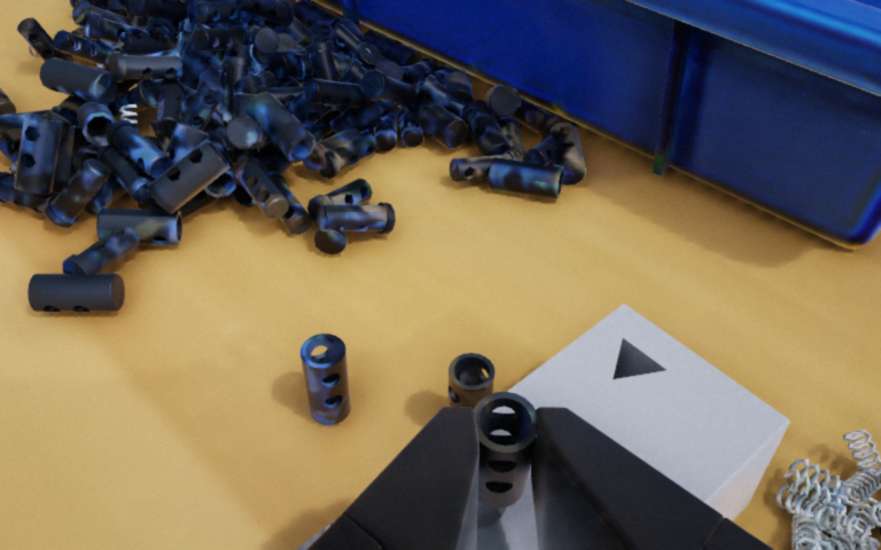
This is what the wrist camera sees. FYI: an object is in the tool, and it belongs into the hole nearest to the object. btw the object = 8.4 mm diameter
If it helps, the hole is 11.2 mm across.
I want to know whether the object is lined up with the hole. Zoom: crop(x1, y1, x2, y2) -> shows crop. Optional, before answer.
crop(360, 310, 600, 550)
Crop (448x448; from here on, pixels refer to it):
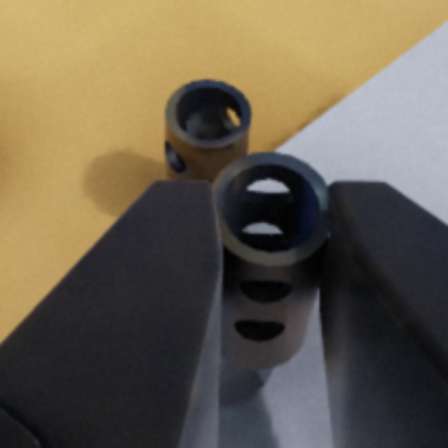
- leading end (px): [254, 318]
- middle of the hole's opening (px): [208, 342]
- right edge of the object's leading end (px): [310, 323]
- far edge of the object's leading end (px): [257, 266]
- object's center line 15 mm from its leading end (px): [267, 227]
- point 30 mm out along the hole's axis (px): [220, 107]
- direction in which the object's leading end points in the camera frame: [-0.01, 0.61, 0.80]
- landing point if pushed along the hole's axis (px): [249, 368]
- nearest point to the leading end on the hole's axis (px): [211, 292]
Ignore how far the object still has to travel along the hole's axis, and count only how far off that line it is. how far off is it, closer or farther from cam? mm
closer, 2.0 mm
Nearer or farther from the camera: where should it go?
farther
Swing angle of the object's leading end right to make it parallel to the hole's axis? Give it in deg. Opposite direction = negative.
+1
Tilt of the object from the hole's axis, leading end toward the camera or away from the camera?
away
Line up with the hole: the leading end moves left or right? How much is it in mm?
left, 3.4 mm
